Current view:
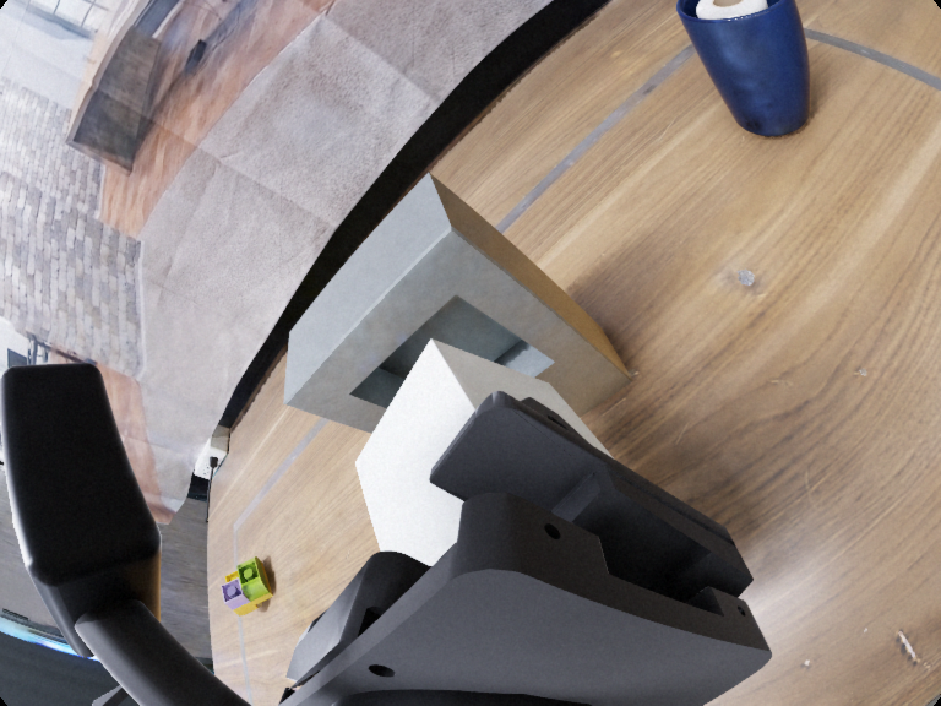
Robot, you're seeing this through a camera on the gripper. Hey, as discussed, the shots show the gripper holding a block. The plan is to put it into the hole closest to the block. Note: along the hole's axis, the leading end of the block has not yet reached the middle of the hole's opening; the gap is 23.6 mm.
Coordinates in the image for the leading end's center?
x=455, y=422
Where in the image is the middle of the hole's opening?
x=455, y=378
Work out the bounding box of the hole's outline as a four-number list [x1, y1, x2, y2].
[348, 294, 555, 433]
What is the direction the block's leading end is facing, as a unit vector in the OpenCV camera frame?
[-0.39, -0.54, 0.75]
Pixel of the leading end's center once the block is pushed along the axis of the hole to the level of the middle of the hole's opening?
x=444, y=379
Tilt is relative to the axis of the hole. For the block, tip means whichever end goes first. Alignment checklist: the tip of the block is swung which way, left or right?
left
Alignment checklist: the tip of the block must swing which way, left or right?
right
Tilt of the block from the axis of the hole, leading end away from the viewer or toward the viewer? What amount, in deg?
10° away
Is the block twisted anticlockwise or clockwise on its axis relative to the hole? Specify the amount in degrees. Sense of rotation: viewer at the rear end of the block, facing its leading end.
8° anticlockwise
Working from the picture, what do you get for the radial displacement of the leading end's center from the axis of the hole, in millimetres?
5.3
